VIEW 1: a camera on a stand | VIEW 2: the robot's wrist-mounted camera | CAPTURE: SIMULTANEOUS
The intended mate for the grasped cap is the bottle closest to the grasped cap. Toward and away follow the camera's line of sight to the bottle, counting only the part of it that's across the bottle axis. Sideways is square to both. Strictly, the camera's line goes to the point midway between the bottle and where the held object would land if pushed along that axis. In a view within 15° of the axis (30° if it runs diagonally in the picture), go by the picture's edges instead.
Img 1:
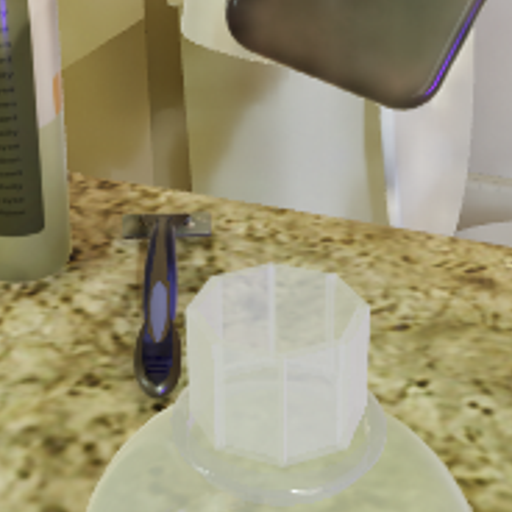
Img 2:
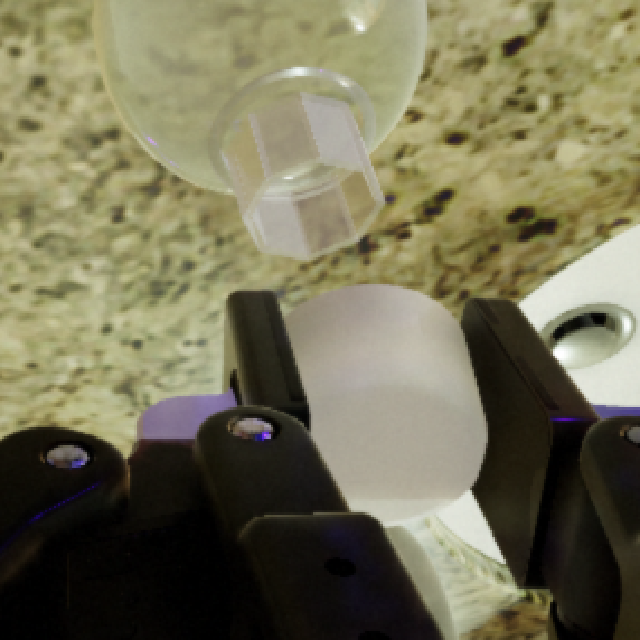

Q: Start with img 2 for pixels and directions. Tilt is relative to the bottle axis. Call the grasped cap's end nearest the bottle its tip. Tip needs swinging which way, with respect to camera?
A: Toward the camera.
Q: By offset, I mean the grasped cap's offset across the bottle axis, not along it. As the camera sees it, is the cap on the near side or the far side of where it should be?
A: the near side
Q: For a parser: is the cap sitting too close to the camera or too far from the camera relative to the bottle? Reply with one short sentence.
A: It is too close to the camera.
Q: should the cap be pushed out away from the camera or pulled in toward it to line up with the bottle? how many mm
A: pushed out away from the camera, 3.2 mm
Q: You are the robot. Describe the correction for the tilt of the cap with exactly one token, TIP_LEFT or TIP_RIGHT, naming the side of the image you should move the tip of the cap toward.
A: TIP_LEFT
